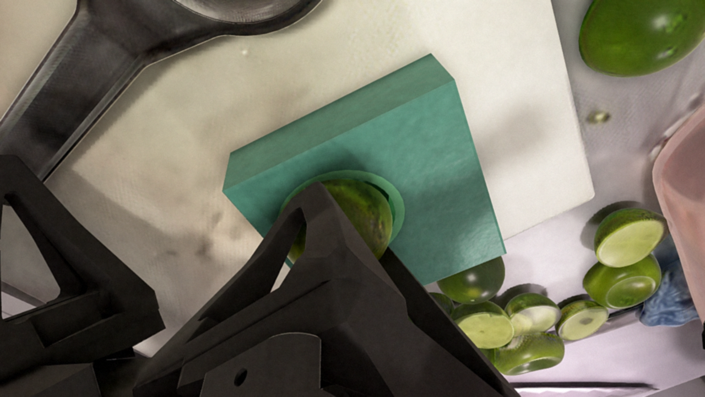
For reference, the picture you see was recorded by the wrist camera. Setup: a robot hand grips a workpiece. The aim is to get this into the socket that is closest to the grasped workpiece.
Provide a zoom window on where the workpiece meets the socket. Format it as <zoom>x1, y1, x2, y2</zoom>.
<zoom>170, 60, 430, 320</zoom>
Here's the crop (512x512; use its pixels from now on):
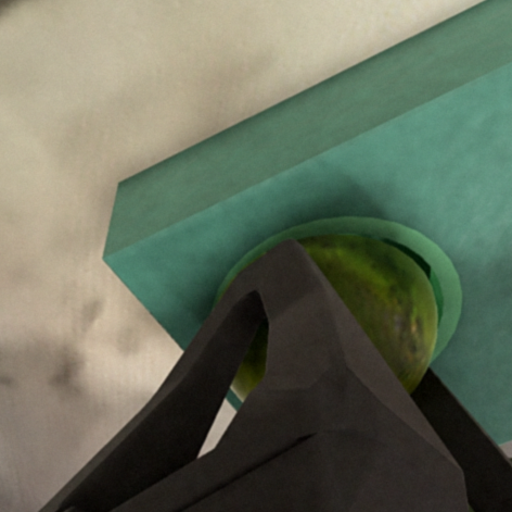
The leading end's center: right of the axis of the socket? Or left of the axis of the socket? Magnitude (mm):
2.9 mm left
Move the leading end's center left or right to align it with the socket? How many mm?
2.9 mm right
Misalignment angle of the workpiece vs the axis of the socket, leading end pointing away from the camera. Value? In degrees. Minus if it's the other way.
1
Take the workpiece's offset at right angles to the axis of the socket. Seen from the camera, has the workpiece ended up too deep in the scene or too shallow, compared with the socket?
Too shallow
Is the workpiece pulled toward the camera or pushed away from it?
pulled
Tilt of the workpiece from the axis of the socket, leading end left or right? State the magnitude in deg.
0°
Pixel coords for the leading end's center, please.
(325, 323)
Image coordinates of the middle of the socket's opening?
(338, 319)
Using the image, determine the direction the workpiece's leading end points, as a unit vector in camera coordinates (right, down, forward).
[-0.13, -0.59, 0.79]
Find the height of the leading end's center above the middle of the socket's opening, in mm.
7.4
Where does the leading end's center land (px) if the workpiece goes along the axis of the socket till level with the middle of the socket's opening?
(322, 300)
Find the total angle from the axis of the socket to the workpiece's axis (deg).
1
